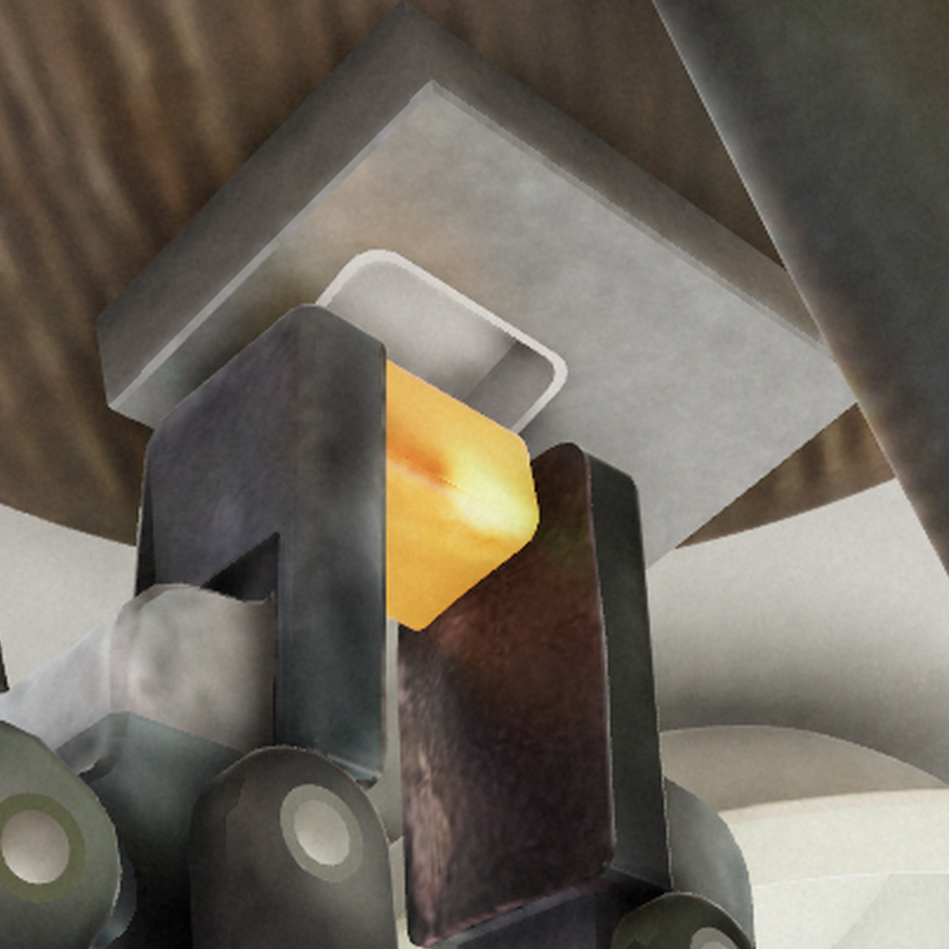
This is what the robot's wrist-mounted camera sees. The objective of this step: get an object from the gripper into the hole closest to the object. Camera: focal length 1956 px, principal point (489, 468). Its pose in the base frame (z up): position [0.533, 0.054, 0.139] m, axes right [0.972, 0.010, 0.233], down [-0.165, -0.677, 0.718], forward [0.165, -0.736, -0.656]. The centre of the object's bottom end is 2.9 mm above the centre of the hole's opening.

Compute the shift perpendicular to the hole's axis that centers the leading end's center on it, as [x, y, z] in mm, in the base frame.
[2.9, 2.7, 0.0]
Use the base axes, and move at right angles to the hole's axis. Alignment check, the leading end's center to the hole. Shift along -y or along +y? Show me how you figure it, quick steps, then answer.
Move right ≈ 3.3 mm, along [0.99, 0.17, 0.00]
Move to the far side ≈ -2.2 mm, along [0.17, -0.99, 0.00]
y: 3.3 × 0.17 + -2.2 × -0.99 = 2.7 mm
Answer: +y
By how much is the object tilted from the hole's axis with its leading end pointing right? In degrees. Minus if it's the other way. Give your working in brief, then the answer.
Leading end at (384, 437)
10 mm back along its center line: (404, 532)
If it were straight, that would be at (410, 528)
The difference has a component of 6.6 px left
At about 12.84 px/mm, that's 6.6 / 12.84 = 0.5 mm
Its rear end leans asin(0.5 / 10) = 3° that way, so its leading end points right
Answer: 3
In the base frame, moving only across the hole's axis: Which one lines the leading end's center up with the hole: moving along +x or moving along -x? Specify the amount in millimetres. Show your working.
Move right ≈ 3.3 mm, along [0.99, 0.17, 0.00]
Move to the far side ≈ -2.2 mm, along [0.17, -0.99, 0.00]
x: 3.3 × 0.99 + -2.2 × 0.17 = 2.9 mm
Answer: 2.9 mm +x
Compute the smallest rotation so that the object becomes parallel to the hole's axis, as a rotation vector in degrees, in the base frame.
[-2, 3, 0]
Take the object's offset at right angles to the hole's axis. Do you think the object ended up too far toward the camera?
No
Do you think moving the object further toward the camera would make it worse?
No
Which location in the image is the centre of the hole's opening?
(411, 383)
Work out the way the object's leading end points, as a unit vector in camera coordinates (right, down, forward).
[-0.19, -0.75, 0.63]
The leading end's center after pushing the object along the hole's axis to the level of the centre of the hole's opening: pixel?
(377, 412)
